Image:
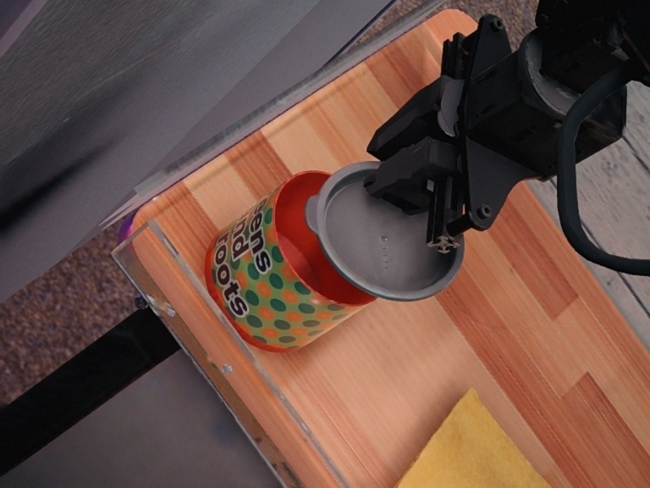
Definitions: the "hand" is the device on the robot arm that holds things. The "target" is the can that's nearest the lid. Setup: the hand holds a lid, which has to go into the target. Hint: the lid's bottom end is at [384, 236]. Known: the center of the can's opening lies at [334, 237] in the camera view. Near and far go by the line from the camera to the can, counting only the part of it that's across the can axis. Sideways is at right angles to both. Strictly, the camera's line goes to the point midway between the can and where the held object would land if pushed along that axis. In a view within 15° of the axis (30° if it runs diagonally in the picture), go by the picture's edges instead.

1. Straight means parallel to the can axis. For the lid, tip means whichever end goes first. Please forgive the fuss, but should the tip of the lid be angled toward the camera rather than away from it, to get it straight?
Yes

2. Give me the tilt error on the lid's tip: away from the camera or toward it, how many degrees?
Away from the camera, 11°

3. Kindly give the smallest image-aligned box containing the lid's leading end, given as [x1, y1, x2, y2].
[321, 179, 447, 296]

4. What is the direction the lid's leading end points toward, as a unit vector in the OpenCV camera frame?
[-0.34, 0.50, 0.80]

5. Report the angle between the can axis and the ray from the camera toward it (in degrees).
46°

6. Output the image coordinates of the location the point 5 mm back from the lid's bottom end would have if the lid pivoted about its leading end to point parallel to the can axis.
[392, 231]
